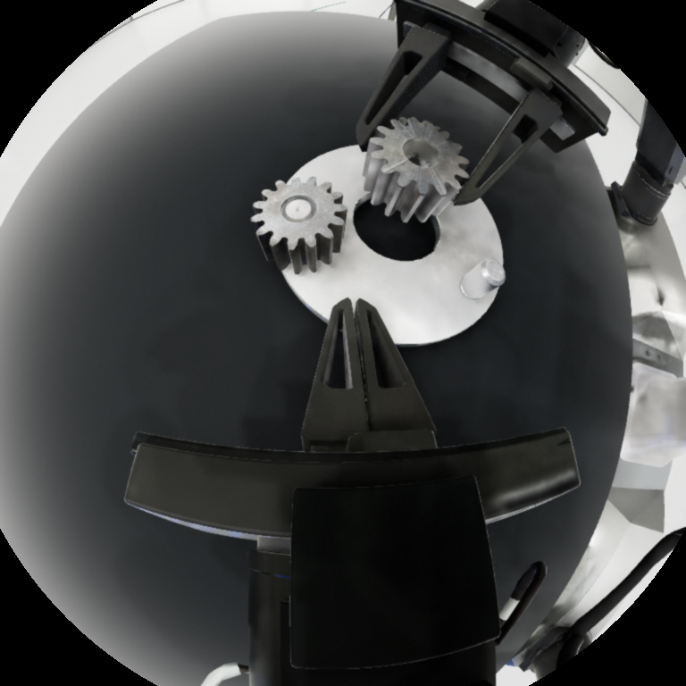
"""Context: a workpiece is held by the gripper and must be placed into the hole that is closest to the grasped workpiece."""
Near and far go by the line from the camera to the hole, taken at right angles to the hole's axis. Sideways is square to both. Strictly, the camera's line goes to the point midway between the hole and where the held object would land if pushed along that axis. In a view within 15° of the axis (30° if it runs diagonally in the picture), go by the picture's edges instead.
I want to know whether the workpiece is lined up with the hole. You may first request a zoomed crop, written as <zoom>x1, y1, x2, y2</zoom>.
<zoom>330, 120, 520, 310</zoom>
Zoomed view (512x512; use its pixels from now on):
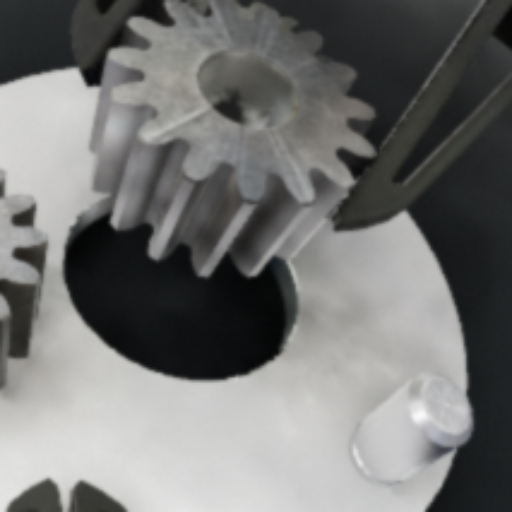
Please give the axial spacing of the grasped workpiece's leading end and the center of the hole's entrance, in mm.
26
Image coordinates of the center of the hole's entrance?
(184, 273)
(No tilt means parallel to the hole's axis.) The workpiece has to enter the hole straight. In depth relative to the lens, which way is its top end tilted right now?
Toward the lens
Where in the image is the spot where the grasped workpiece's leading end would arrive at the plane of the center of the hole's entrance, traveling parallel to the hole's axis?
(172, 256)
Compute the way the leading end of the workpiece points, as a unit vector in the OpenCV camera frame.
[-0.04, -0.02, 1.00]
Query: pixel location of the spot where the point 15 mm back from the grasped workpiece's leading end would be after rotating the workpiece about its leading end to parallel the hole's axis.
(229, 117)
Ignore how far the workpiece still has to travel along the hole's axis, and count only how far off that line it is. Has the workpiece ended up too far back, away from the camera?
Yes
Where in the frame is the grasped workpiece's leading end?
(205, 175)
